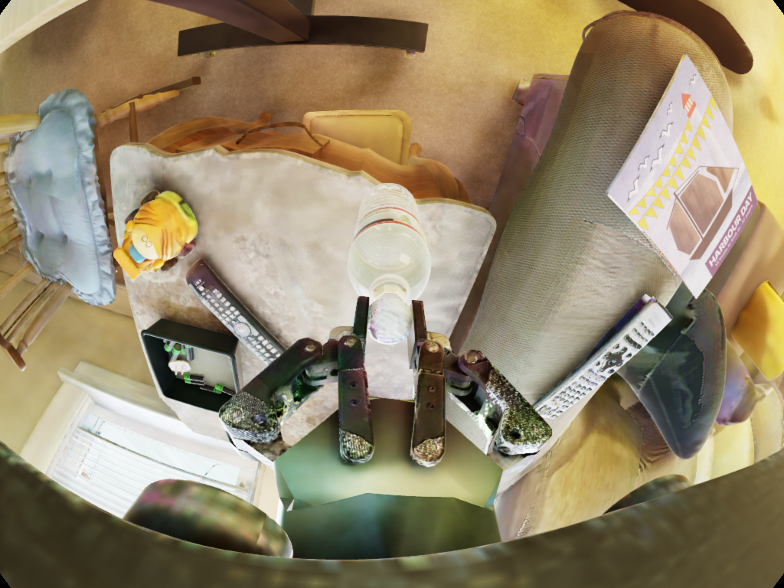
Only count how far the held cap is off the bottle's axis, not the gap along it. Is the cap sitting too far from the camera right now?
No
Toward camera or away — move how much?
5.9 mm away from the camera.
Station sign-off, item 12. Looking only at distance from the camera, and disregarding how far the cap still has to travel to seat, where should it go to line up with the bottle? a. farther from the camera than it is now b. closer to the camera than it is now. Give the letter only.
a
